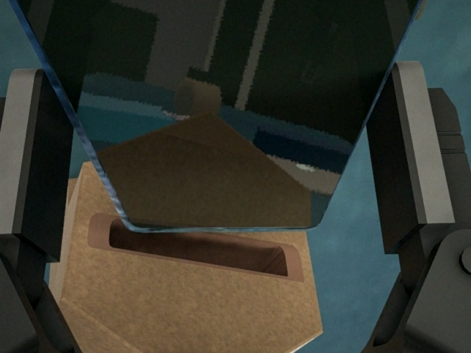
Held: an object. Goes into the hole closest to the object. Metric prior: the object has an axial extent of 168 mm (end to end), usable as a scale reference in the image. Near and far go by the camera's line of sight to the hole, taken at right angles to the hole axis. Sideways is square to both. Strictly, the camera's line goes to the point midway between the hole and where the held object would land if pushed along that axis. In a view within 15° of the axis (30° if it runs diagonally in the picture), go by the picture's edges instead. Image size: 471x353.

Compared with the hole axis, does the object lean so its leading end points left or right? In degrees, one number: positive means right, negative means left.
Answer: +13

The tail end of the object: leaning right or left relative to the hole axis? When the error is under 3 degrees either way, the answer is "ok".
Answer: left

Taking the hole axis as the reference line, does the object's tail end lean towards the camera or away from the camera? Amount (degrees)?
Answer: towards, 24 degrees

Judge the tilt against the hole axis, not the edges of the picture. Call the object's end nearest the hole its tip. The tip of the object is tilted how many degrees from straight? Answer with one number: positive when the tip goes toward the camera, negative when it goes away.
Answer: -24°

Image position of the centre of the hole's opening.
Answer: [203, 246]

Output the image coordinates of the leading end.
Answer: [221, 222]

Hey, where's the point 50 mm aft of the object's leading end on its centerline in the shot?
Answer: [220, 159]

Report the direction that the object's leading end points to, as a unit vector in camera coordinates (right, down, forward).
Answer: [-0.02, 0.45, 0.89]

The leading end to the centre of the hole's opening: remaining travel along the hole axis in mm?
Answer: 18 mm

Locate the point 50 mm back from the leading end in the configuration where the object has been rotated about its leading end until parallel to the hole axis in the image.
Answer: [285, 139]

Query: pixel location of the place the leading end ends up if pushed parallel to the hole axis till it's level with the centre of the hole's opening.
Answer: [203, 246]
